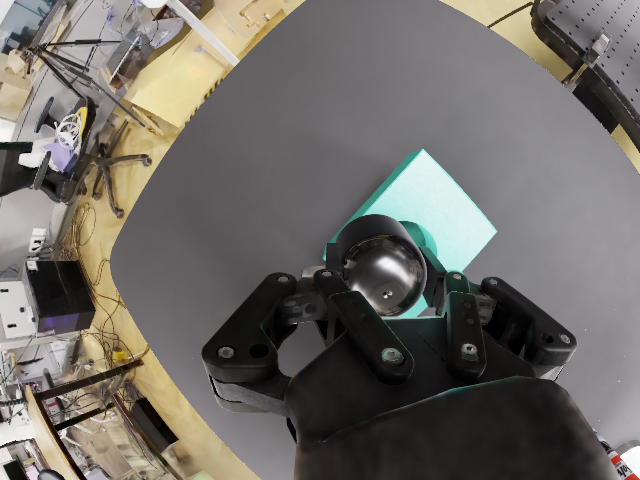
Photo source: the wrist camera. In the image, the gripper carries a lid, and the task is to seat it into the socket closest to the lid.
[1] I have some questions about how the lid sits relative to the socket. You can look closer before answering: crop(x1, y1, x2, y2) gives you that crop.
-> crop(280, 130, 490, 340)
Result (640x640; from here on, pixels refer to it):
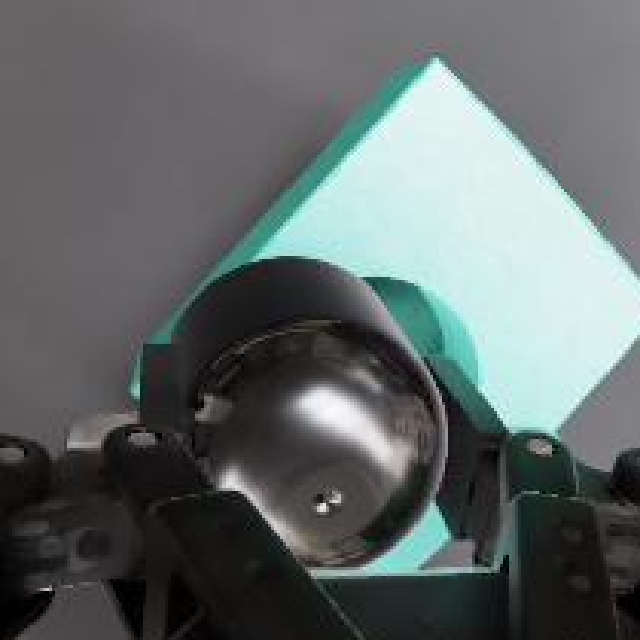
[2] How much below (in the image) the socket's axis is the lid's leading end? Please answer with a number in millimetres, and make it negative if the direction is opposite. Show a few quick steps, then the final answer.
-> Leading end at (283, 370), socket at (371, 391)
Gap along the axis ≈ 5.9 mm
Pushed straight in, it lands at (281, 364)
Its miss has a component of 26.6 px up in the image
Scale that way ≈ 4.24 px/mm
Offset = 26.6 / 4.24 = 6.3 mm
Answer: -6.3
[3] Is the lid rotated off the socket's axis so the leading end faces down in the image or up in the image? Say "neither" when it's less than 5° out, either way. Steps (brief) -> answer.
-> Leading end at (283, 370)
50 mm back along its center line: (324, 494)
If it were straight, that would be at (315, 445)
The difference has a component of 50.4 px down in the image
At about 5.63 px/mm, that's 50.4 / 5.63 = 9.0 mm
Its back end leans asin(9.0 / 50) = 10° that way, so its leading end points up in the image
Answer: Up
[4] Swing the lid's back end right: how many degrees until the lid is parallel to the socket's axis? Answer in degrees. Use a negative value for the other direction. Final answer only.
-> -3
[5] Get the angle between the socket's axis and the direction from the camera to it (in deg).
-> 20
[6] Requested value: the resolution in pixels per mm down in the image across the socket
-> 4.2
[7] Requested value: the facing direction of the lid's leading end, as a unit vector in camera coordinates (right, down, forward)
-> [0.03, -0.38, 0.93]
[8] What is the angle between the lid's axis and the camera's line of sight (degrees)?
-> 26
